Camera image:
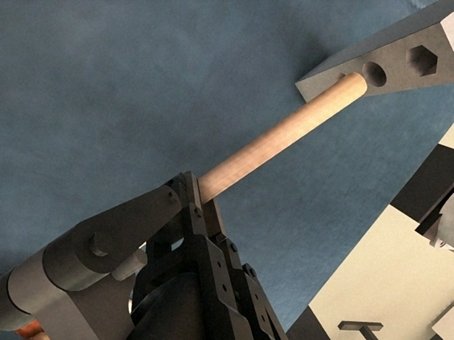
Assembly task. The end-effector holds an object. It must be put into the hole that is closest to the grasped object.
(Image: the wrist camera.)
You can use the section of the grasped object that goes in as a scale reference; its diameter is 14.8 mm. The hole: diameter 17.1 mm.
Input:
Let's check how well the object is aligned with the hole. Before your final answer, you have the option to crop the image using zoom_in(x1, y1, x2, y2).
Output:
zoom_in(280, 20, 400, 140)
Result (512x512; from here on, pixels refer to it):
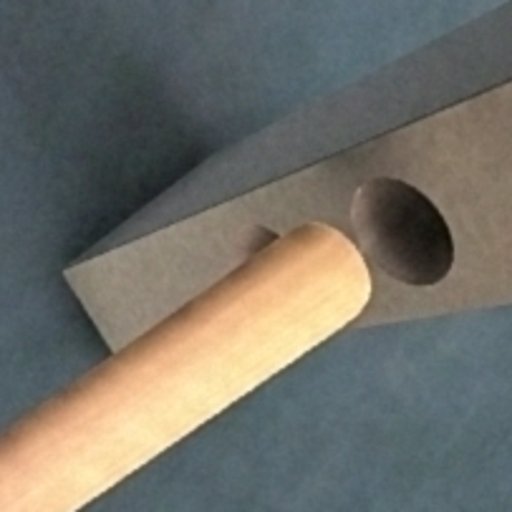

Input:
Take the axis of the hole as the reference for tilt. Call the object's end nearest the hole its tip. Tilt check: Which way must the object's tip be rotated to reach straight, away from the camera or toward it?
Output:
The tip must be rotated 3.0° away from the camera.

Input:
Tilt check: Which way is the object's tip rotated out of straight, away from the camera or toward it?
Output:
The tip is rotated 3.0° toward the camera.

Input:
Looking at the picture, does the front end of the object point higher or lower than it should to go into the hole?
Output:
lower

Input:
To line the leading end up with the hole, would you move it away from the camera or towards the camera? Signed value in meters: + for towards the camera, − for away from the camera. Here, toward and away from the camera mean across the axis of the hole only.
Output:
-0.0030

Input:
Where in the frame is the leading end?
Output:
(337, 262)

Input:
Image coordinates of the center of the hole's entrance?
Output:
(400, 233)

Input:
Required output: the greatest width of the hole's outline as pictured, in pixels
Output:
124 px

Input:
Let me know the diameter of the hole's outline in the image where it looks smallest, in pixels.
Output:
83 px

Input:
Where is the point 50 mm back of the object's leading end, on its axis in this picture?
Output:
(30, 477)

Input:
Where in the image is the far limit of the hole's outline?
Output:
(368, 256)

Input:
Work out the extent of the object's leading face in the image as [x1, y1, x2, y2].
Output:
[301, 217, 376, 306]

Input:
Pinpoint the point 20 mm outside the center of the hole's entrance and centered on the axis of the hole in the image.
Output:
(282, 321)

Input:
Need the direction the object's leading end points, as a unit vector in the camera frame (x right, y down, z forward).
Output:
[0.82, -0.57, -0.09]

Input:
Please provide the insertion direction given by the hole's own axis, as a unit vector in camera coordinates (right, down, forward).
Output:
[0.80, -0.60, -0.03]

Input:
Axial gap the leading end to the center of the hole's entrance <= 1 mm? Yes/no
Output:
No

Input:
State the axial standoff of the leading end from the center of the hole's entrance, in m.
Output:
0.0109 m

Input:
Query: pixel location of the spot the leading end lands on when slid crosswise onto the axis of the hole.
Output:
(336, 281)

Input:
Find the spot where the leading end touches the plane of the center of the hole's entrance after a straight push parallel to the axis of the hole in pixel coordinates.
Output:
(403, 213)
